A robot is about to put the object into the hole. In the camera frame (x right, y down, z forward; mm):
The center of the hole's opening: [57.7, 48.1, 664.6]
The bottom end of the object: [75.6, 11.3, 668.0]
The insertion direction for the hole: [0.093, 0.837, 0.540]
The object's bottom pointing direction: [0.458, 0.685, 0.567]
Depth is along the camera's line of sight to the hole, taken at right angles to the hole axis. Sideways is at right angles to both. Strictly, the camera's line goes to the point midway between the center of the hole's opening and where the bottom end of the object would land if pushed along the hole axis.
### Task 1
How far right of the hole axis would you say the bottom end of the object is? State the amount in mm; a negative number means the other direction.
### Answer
19
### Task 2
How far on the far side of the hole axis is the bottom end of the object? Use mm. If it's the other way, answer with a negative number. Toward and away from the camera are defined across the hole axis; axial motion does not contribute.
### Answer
24
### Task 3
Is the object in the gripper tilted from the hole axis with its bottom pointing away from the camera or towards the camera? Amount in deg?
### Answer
away, 8 degrees
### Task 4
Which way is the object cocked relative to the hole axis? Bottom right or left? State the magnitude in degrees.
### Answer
right, 22 degrees
